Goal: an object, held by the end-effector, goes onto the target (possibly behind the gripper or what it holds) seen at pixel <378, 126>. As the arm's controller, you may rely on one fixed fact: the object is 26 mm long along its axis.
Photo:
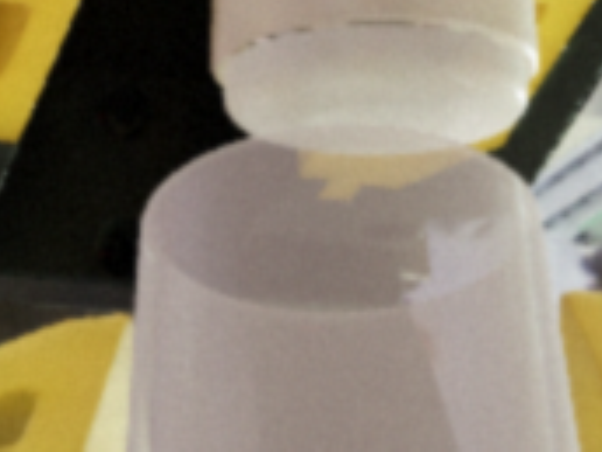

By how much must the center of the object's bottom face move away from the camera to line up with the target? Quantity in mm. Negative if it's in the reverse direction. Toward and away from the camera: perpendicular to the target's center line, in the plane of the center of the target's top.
2.6
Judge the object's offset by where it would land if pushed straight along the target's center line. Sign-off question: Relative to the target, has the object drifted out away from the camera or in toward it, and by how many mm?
In toward the camera, 2.6 mm
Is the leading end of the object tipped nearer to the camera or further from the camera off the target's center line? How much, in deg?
15.4 degrees further
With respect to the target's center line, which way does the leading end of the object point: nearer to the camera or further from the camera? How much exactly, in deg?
15.4 degrees further
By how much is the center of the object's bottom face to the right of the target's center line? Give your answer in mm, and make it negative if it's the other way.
-2.9
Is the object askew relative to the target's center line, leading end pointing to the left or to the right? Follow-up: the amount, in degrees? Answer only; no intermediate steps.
0.7 degrees left
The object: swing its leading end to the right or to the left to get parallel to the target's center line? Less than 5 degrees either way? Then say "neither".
neither
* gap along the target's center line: 7.2 mm
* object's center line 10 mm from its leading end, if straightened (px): (346, 397)
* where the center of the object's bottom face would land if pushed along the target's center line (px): (335, 117)
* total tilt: 15.5 degrees
